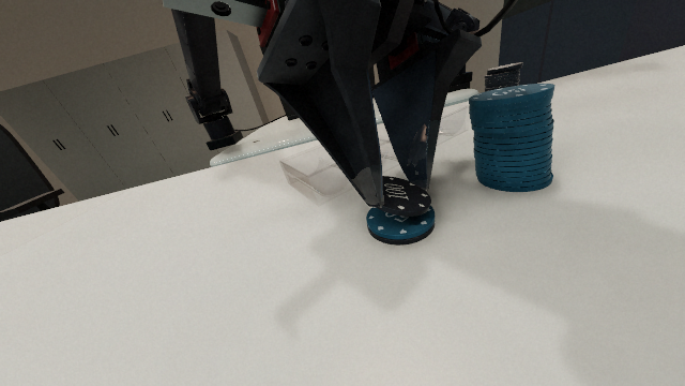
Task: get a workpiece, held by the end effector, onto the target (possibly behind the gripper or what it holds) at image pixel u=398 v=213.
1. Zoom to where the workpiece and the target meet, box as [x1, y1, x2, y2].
[330, 140, 470, 280]
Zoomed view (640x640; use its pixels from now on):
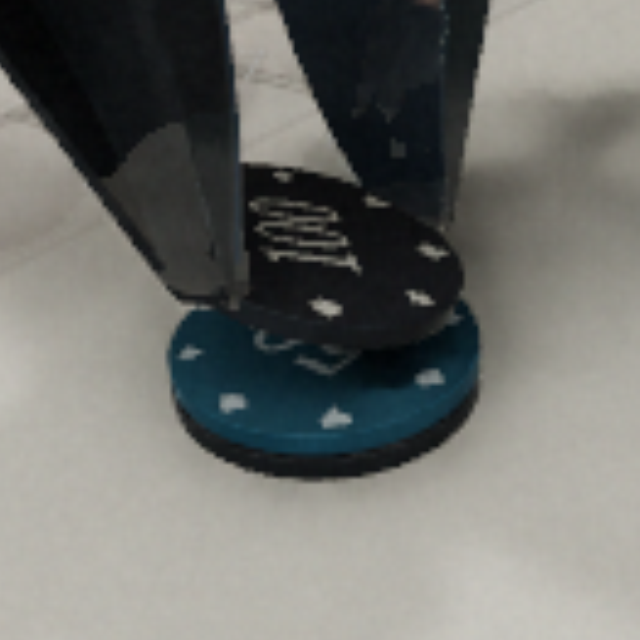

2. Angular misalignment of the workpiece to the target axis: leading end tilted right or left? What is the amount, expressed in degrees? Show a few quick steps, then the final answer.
Leading end at (296, 254)
10 mm back along its center line: (317, 182)
If it were straight, that would be at (286, 181)
The difference has a component of 30.3 px right
At about 8.68 px/mm, that's 30.3 / 8.68 = 3.5 mm
Its back end leans asin(3.5 / 10) = 20° that way, so its leading end points left
=> left, 20°

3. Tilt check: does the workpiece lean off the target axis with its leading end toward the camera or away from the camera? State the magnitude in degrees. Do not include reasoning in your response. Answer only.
0°
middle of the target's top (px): (316, 335)
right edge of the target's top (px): (478, 318)
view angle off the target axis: 56°
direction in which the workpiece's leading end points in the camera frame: [-0.12, 0.86, 0.50]
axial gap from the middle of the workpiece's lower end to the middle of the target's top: 11.4 mm
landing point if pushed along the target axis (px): (307, 331)
